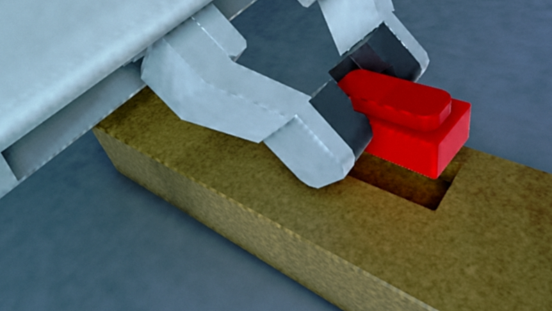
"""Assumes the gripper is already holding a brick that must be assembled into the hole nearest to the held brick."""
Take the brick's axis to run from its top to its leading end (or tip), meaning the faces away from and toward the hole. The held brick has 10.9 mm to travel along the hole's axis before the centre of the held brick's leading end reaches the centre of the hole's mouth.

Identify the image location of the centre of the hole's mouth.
(388, 163)
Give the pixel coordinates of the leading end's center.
(392, 135)
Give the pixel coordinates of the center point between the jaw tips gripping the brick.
(378, 128)
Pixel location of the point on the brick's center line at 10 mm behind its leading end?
(390, 104)
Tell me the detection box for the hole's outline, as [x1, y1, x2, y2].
[319, 126, 462, 211]
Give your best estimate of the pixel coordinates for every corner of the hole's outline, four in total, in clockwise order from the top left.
(350, 126), (462, 164), (435, 211), (319, 163)
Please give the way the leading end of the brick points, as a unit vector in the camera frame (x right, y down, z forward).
[0.24, 0.72, 0.65]
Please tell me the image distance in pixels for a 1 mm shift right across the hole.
3.8
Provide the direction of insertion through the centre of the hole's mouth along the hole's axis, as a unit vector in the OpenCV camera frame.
[0.17, 0.71, 0.69]
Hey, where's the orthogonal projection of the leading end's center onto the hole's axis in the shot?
(389, 134)
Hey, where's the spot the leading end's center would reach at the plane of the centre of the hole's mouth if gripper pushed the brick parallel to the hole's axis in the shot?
(390, 165)
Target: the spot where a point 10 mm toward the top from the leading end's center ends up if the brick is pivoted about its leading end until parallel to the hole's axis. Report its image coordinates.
(393, 105)
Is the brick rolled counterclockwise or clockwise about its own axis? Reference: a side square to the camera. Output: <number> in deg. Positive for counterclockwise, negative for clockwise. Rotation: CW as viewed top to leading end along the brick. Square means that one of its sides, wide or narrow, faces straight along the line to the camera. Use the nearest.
-34
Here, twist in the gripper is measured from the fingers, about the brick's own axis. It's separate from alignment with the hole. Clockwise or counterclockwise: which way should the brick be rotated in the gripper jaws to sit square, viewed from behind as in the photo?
Counterclockwise
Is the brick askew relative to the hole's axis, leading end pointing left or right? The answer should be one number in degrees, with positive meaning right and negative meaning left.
4
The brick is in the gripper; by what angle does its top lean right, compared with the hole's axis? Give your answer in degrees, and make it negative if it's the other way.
-4
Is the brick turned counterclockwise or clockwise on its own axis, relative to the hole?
Clockwise
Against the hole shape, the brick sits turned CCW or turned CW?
CW
